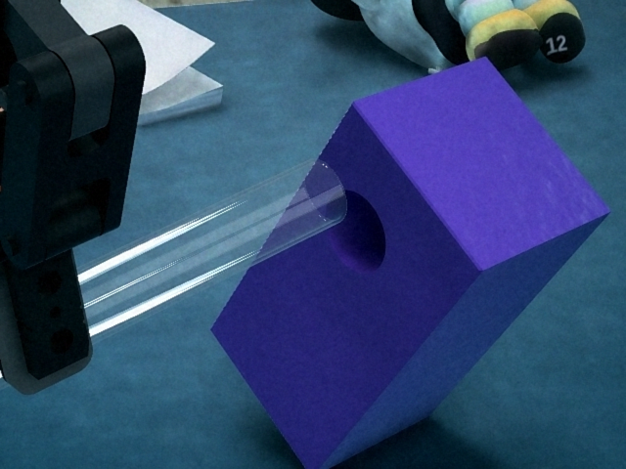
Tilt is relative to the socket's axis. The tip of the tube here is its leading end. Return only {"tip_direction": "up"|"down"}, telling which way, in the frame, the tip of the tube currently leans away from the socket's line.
{"tip_direction": "up"}
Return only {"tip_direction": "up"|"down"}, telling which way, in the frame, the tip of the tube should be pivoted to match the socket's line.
{"tip_direction": "down"}
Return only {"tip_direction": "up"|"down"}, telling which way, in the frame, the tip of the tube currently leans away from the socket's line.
{"tip_direction": "up"}
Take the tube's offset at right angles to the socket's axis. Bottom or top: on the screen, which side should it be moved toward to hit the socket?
bottom
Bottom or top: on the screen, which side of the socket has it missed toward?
top
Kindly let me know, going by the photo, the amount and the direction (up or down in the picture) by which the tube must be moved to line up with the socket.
Down, 14.0 mm
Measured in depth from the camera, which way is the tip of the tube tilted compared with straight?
Toward the camera
